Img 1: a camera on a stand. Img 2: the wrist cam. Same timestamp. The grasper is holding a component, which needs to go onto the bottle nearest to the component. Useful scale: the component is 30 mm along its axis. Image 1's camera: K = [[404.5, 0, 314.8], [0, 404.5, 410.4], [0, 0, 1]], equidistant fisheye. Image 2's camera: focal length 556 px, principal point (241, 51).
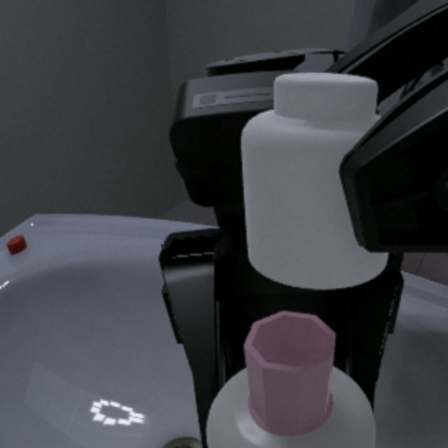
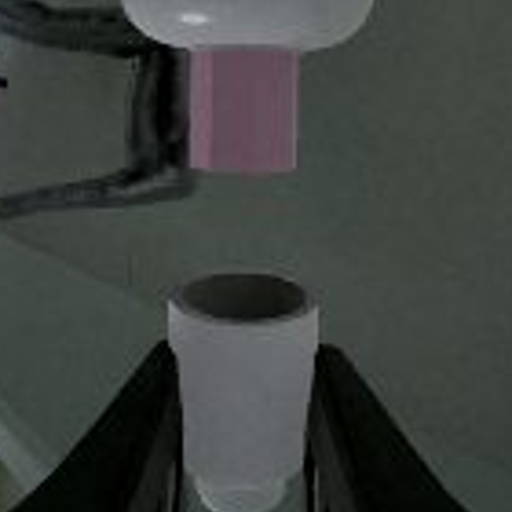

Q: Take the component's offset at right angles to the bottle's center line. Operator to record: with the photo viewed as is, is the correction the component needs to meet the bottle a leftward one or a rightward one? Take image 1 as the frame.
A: Leftward

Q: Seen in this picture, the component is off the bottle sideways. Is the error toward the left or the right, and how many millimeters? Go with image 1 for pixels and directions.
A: Toward the right, 4.4 mm

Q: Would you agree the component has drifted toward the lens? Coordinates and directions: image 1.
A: No

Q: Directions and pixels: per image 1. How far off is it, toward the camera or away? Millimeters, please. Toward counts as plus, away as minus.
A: -1.4 mm
